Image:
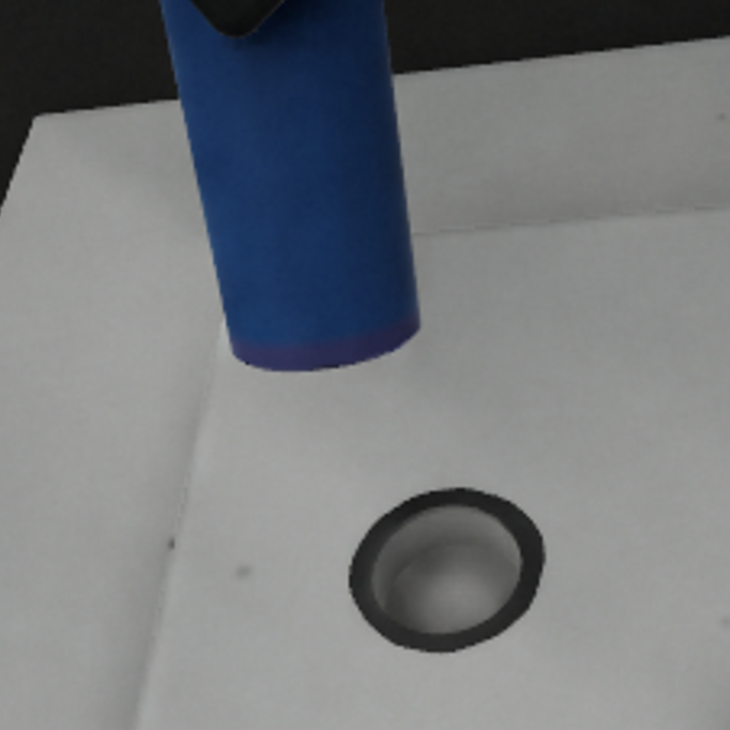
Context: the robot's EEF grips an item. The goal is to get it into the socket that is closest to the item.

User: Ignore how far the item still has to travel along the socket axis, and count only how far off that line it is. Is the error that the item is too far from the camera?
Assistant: No
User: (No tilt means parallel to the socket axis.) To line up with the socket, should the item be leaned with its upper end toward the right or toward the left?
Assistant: Its upper end should be leaned toward the left.
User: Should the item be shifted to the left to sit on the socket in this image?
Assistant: No
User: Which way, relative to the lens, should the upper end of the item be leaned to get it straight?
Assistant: Toward the lens
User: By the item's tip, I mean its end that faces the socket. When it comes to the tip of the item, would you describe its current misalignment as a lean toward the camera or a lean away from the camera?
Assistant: Toward
